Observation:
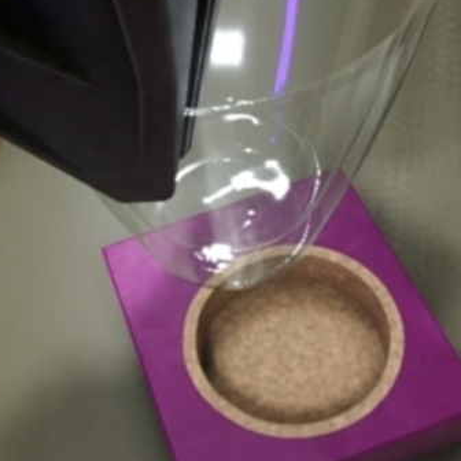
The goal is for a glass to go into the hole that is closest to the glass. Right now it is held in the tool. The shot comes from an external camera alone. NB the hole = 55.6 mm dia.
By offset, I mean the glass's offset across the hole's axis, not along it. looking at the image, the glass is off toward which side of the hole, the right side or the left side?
the left side
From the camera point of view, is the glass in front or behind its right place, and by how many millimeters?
Behind, 17.9 mm
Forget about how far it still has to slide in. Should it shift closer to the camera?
Yes
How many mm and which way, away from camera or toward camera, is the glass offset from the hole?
17.9 mm away from the camera.
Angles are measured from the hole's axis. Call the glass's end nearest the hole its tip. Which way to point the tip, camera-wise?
Toward the camera.
